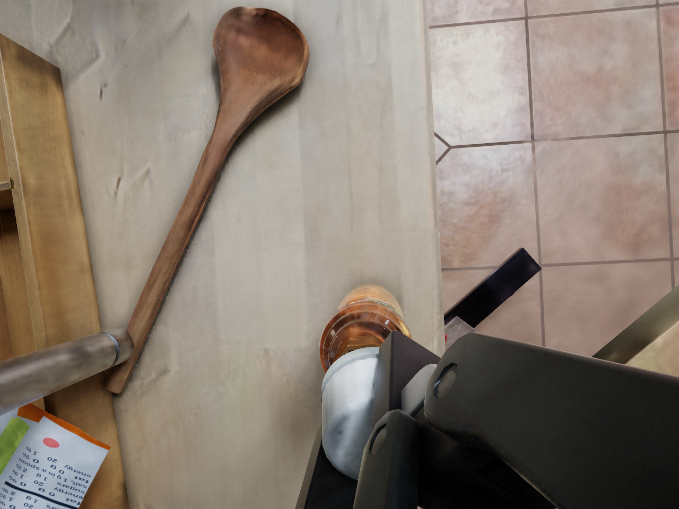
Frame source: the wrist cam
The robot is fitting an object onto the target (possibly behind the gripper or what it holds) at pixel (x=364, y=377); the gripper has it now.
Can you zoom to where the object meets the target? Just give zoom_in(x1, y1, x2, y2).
zoom_in(260, 270, 490, 500)
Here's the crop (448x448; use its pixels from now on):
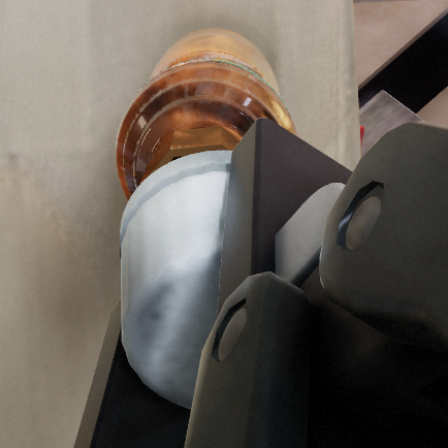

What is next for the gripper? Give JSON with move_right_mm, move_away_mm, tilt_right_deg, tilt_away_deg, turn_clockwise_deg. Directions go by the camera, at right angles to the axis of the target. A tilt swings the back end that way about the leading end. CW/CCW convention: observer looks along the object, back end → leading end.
{"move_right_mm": -2.6, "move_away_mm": 3.9, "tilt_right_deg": -5, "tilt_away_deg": -21, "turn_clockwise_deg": 0}
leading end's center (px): (218, 232)
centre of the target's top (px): (202, 208)
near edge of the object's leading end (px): (223, 148)
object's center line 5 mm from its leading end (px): (221, 256)
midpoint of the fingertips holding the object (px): (243, 251)
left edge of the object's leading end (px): (120, 234)
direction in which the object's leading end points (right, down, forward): [0.00, -0.36, 0.93]
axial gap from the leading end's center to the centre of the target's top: 23.7 mm
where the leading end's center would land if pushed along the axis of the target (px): (217, 187)
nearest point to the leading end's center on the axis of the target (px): (200, 258)
